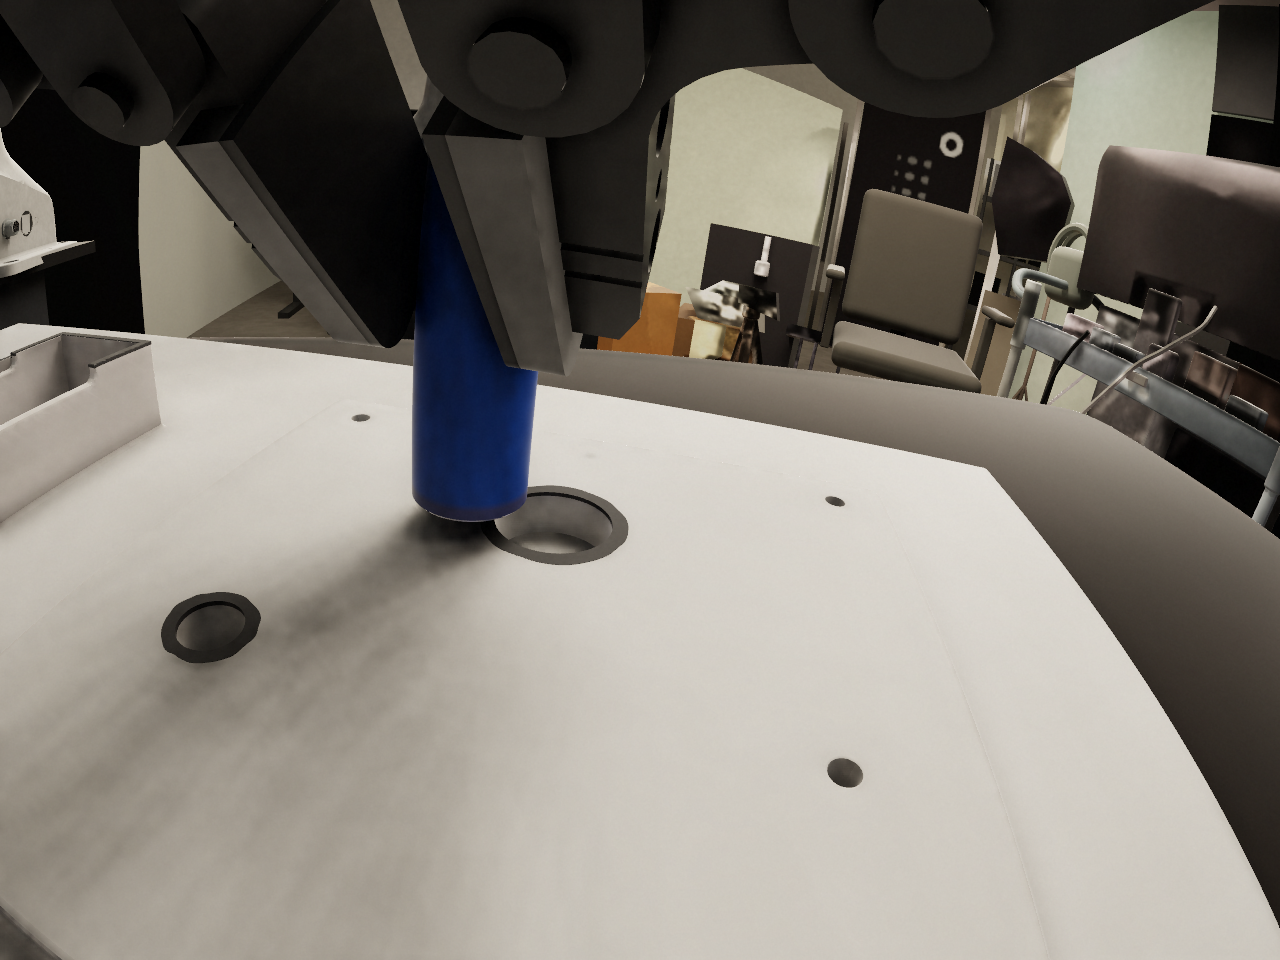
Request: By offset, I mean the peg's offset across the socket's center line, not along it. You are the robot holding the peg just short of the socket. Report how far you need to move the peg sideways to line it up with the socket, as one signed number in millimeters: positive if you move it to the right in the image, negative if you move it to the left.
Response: +12.2 mm

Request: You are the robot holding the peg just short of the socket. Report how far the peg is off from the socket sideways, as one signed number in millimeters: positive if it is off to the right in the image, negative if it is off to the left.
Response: -12.2 mm

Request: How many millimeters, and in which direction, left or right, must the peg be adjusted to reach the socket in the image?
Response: 12.2 mm, right
